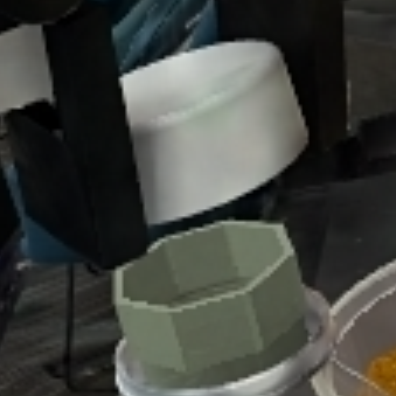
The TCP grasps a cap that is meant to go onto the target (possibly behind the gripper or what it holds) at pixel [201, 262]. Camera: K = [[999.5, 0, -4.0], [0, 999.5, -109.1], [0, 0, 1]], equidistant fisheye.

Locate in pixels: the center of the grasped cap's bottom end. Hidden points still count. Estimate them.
(192, 171)
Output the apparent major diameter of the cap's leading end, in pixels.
242 px
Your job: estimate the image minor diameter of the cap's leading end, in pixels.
75 px
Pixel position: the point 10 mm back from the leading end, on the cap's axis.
(170, 108)
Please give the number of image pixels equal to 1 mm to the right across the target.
6.7
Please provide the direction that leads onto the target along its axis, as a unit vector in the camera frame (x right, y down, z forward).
[0.29, 0.96, 0.02]
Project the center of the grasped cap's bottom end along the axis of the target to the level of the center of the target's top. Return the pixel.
(218, 265)
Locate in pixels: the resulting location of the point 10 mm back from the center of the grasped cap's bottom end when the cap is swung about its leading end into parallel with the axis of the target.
(175, 107)
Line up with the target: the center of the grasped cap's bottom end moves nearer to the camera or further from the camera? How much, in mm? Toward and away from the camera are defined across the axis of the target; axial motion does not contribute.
further, 2.6 mm
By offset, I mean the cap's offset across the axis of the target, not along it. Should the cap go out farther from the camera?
Yes
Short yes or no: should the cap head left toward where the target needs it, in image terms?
Yes
